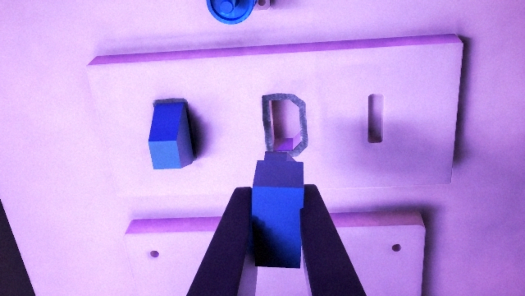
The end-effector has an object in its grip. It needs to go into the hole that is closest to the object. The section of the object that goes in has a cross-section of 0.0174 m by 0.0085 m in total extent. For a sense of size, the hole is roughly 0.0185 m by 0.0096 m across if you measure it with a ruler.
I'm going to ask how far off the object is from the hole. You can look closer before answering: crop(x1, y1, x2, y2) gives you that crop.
crop(170, 60, 400, 290)
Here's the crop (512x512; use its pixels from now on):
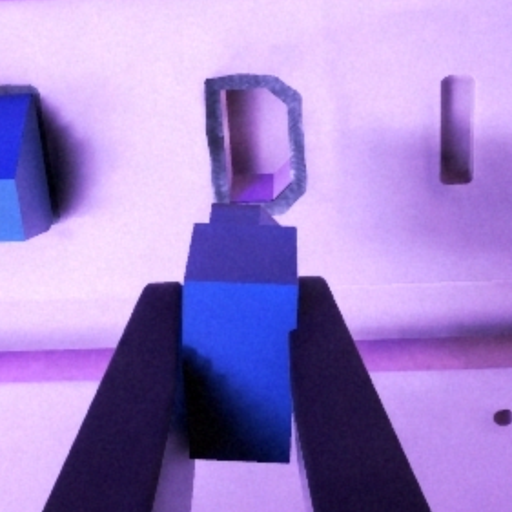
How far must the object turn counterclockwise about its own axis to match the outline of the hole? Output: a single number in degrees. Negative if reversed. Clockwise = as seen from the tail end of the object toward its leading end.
5
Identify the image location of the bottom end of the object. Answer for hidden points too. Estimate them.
(245,270)
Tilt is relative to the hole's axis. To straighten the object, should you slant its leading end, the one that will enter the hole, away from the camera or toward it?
toward
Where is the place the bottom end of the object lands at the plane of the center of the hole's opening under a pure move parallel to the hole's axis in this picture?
(253,148)
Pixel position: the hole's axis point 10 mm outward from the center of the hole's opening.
(254,177)
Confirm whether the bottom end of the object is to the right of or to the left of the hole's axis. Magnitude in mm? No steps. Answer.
0 mm
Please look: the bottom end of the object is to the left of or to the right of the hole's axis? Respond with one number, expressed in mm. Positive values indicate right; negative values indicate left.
0
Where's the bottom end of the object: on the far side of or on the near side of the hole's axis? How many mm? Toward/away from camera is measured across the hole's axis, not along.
0 mm
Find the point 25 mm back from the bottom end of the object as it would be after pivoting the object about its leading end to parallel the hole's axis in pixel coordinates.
(236,397)
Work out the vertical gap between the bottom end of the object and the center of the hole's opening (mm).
34 mm
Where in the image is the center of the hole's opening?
(256,146)
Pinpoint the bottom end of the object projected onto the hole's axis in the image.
(249,268)
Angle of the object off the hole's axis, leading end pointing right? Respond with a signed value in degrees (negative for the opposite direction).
0
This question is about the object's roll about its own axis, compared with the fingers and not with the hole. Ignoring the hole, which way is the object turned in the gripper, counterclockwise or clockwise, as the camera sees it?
It's turned clockwise in the gripper.
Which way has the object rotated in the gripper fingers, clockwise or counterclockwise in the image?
Clockwise
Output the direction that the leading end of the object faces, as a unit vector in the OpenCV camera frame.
[0.06, -0.36, 0.93]
